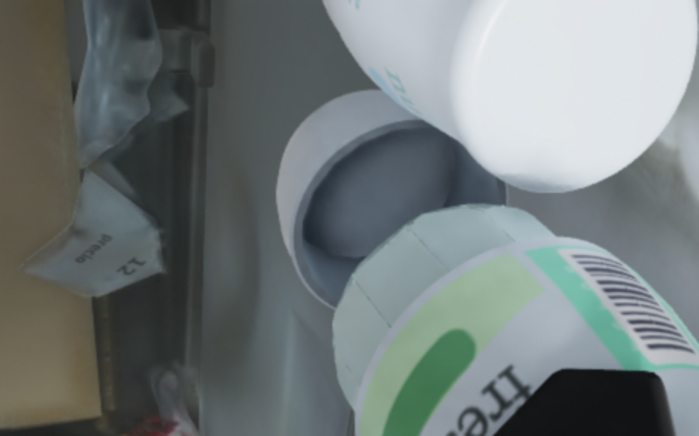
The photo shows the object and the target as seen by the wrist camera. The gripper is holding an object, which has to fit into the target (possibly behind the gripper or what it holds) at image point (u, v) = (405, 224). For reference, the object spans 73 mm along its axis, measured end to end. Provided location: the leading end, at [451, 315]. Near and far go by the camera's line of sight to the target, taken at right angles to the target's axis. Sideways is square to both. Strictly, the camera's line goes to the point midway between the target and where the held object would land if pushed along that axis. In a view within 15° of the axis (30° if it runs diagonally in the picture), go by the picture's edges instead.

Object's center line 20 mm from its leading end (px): [505, 377]
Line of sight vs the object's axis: 43 degrees
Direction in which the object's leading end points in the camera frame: [-0.53, -0.55, 0.65]
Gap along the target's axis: 52.5 mm
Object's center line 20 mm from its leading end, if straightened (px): [500, 382]
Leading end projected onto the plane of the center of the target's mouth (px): [352, 178]
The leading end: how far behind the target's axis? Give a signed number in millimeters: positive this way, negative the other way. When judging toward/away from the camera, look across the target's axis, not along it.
-18.2
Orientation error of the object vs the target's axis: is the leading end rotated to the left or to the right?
Left
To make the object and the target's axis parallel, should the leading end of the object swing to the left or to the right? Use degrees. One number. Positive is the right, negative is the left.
4
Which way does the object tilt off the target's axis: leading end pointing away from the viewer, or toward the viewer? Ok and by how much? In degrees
Away, 1 degree
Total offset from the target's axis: 18.5 mm
